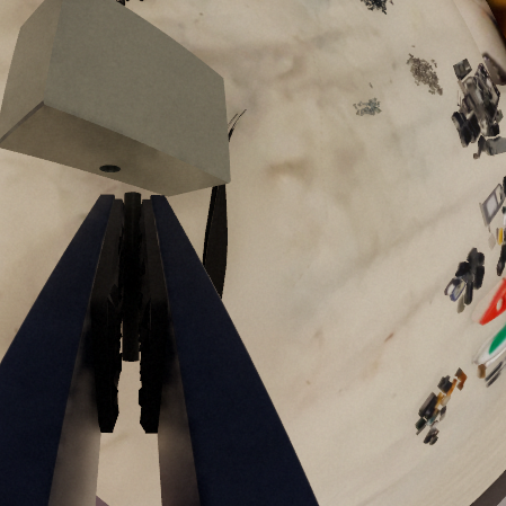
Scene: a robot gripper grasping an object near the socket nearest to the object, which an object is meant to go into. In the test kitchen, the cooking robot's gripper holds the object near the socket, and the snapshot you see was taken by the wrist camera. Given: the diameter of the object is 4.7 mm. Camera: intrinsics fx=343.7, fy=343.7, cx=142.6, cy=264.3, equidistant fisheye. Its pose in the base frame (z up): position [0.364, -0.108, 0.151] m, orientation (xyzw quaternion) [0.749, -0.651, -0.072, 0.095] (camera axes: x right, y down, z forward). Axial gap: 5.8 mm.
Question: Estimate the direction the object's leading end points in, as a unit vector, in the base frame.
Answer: [0.94, 0.12, -0.31]
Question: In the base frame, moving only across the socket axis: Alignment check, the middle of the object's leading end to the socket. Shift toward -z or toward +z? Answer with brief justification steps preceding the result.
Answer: Move to the right ≈ -6.4 mm, along [0.10, -0.99, -0.05]
Move away from the viewer ≈ -4.1 mm, along [-0.32, 0.01, -0.95]
z: -6.4 × -0.05 + -4.1 × -0.95 = 4.2 mm
Answer: +z
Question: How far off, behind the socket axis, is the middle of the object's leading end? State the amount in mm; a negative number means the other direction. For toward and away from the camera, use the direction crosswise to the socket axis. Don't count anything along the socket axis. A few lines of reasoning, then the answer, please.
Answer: Leading end at (132, 194), socket at (110, 168)
Gap along the axis ≈ 5.8 mm
Pushed straight in, it lands at (133, 174)
Its miss has a component of 5.1 px away from the viewer
Scale that way ≈ 1.26 px/mm
Offset = 5.1 / 1.26 = 4.0 mm
Answer: 4.0
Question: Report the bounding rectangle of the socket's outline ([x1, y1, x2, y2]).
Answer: [99, 164, 120, 172]
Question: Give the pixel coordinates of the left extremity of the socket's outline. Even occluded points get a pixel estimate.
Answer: (99, 168)
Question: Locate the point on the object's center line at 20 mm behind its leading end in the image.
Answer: (131, 266)
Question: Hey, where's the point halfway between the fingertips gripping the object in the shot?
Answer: (131, 244)
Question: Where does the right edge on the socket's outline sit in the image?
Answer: (120, 169)
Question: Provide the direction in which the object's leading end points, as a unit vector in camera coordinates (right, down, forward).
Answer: [0.01, -1.00, 0.08]
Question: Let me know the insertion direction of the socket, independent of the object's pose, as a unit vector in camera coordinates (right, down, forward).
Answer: [0.02, -1.00, 0.09]
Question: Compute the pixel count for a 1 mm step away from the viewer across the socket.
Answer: 1.3
